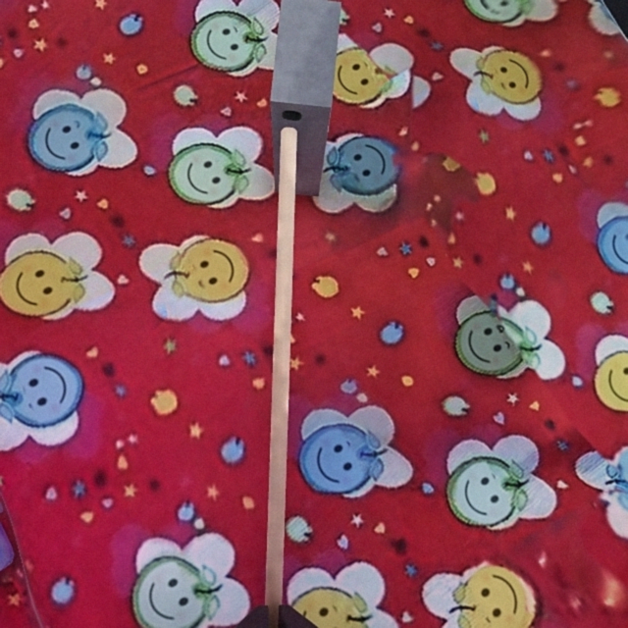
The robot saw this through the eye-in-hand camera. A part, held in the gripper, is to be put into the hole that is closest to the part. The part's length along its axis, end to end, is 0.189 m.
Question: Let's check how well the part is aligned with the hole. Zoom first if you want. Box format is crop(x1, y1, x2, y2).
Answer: crop(250, 40, 400, 190)
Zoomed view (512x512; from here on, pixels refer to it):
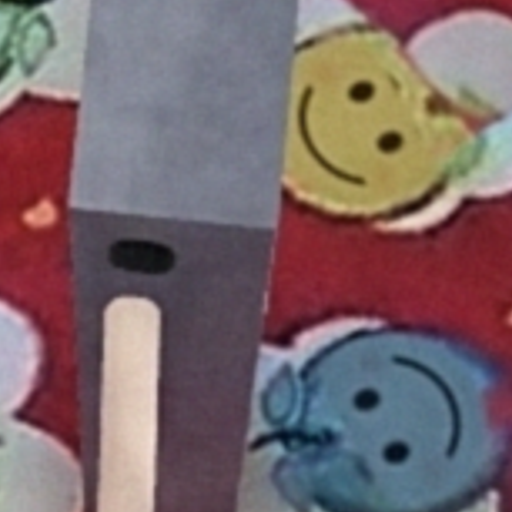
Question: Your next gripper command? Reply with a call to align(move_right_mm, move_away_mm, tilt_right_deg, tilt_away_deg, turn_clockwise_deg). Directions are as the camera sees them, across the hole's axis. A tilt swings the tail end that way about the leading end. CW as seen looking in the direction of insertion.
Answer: align(0.3, 2.3, -4, 0, 0)
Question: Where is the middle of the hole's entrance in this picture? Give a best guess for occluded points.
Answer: [141, 257]
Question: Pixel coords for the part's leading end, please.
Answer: [132, 307]
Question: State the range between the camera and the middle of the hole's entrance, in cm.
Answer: 19.7 cm
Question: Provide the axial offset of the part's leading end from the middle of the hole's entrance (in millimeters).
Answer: 6.0
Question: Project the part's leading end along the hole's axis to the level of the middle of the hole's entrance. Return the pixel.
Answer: [139, 243]
